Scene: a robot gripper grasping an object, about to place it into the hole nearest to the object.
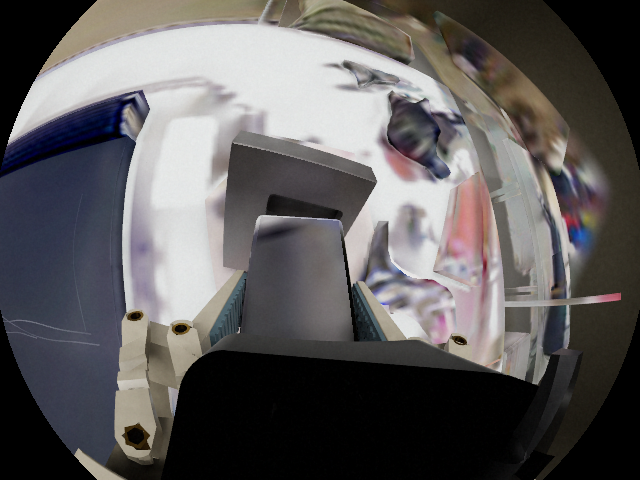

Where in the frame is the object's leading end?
(298, 228)

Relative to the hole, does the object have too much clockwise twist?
No.

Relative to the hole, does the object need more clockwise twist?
Yes.

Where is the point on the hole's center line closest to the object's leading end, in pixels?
(302, 232)

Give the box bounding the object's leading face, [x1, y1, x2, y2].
[258, 213, 340, 241]

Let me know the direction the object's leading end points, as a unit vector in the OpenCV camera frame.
[-0.05, -0.76, 0.64]

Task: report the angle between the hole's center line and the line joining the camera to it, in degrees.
40.2°

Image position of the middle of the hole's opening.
(303, 215)

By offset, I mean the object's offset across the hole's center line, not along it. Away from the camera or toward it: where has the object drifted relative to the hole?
Toward it

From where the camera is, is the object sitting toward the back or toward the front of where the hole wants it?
front

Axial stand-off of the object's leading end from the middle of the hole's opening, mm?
17.6 mm

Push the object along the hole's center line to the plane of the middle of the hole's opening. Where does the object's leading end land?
(299, 211)

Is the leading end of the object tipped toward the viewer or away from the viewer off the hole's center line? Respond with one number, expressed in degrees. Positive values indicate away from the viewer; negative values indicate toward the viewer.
-3.4

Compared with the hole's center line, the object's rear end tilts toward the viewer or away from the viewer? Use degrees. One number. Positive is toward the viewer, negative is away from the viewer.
-3.4

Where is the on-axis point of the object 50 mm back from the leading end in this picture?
(298, 297)
